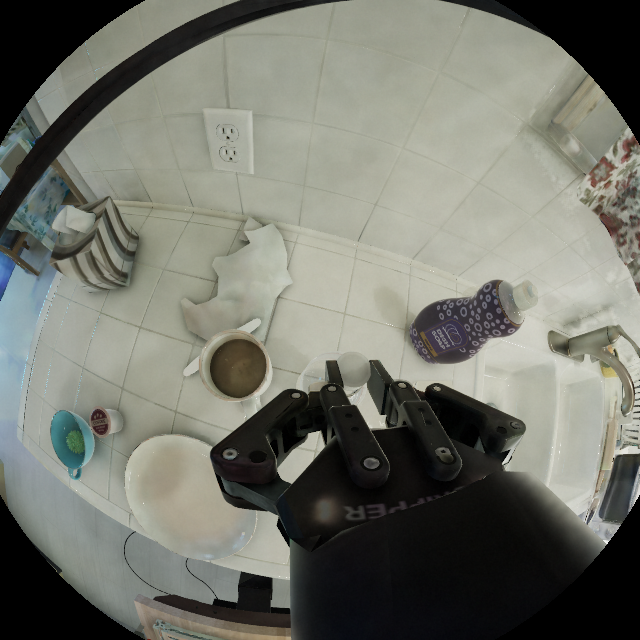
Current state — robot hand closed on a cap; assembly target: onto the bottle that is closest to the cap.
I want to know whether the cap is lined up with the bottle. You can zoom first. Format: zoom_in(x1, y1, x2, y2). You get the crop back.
zoom_in(300, 320, 400, 420)
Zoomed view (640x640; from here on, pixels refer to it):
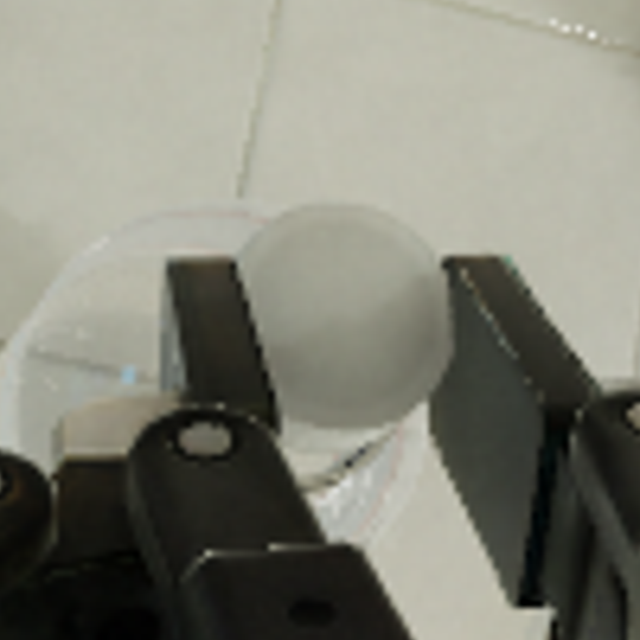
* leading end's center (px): [318, 339]
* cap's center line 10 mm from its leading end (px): [337, 319]
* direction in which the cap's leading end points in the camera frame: [-0.08, 0.41, 0.91]
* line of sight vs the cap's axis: 17°
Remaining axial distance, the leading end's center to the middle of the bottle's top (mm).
Hard to tell when looking along the axis: roughly 4 to 24 mm. A look from the side would settle it.
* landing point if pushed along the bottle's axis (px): [291, 349]
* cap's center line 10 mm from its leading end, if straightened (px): [343, 331]
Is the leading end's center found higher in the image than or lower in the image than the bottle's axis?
higher
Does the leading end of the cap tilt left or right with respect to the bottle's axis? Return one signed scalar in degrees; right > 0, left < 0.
3
